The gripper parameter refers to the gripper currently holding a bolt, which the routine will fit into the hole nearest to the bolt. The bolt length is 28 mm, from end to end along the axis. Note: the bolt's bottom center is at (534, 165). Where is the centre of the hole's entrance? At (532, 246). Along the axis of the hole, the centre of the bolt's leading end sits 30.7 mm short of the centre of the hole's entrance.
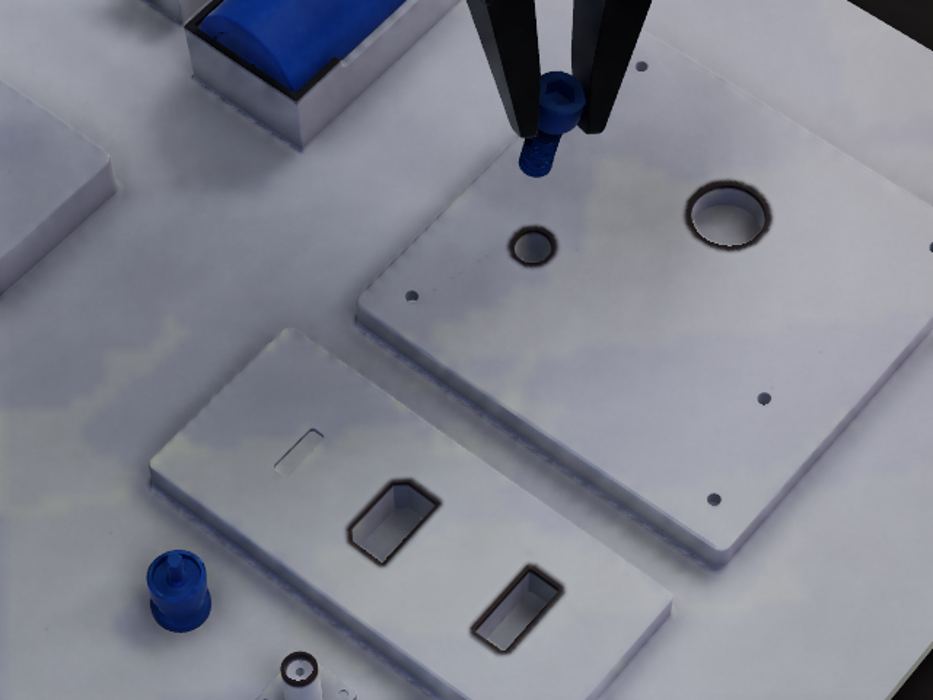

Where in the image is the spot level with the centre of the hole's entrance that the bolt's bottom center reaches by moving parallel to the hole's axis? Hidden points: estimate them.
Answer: (532, 240)
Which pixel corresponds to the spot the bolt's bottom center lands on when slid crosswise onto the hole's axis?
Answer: (534, 171)
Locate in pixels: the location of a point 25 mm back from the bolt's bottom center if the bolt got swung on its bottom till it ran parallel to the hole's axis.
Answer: (535, 99)
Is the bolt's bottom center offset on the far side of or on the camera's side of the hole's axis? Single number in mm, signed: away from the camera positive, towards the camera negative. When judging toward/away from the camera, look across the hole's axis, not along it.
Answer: 1.6
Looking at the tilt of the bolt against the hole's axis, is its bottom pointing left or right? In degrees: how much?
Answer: Left, 11.0 degrees
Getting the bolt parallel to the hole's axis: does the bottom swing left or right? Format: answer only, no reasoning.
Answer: Right
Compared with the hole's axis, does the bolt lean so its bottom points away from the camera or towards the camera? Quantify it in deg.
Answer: Towards, 0.5 degrees
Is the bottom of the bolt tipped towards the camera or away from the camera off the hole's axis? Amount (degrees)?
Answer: Towards, 0.5 degrees
